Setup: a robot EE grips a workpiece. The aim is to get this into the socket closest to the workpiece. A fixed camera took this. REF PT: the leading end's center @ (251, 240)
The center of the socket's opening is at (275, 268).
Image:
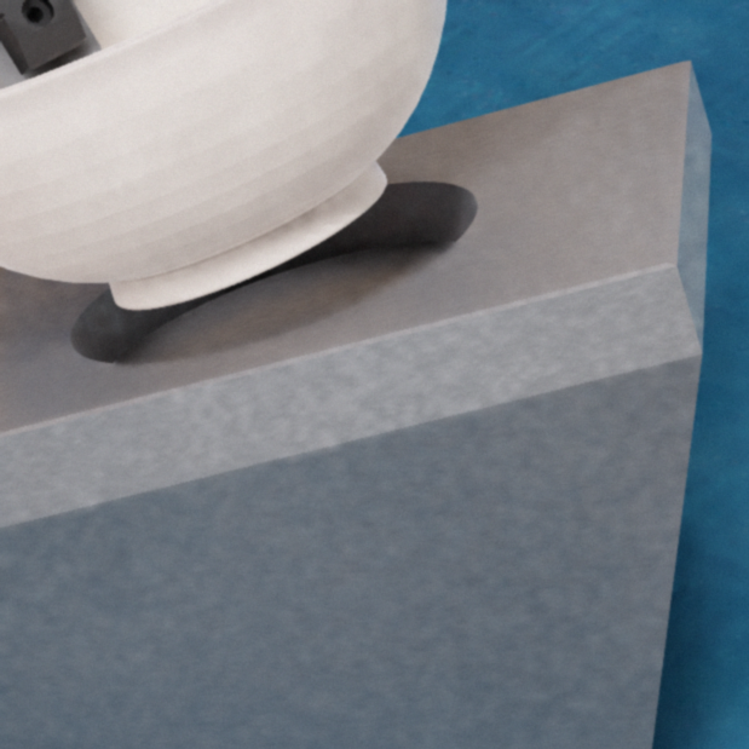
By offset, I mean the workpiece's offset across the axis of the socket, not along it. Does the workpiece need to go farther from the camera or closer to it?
Closer to the camera, by 6.1 mm.

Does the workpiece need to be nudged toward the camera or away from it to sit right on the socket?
Toward it

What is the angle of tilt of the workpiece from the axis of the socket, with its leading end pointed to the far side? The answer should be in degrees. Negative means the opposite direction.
-3

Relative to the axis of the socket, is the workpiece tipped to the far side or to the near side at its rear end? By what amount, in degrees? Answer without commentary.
3 degrees to the far side

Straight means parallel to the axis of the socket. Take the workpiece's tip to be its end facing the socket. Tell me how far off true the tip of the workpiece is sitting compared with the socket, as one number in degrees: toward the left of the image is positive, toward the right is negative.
-5°

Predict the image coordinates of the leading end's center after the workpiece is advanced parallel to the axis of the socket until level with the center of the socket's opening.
(260, 264)

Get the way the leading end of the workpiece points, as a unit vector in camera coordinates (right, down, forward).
[0.38, 0.87, 0.31]

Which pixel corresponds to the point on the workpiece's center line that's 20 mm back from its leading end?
(208, 145)

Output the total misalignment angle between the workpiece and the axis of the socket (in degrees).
6
